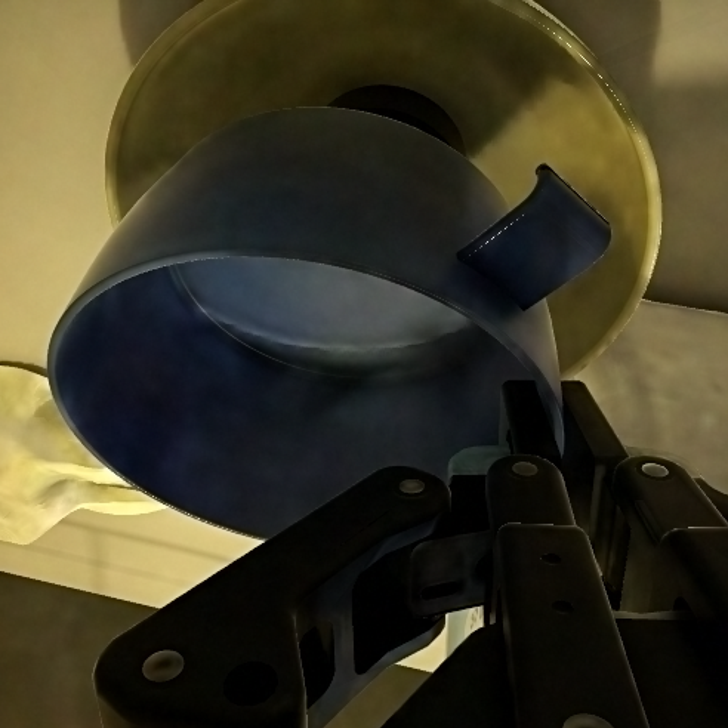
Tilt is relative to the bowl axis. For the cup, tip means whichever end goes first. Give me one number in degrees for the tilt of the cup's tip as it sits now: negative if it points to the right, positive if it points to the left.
+2°
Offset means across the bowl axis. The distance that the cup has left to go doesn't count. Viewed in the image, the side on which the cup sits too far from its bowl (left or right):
Left
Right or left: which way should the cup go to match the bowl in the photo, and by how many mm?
Right, 7.3 mm
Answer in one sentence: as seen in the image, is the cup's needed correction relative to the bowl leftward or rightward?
Its needed correction is rightward.
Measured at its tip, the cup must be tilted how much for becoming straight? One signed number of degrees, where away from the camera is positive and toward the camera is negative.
+4°
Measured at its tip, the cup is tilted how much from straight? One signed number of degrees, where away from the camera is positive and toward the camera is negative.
-4°
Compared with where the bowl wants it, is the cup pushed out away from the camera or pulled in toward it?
Pulled in
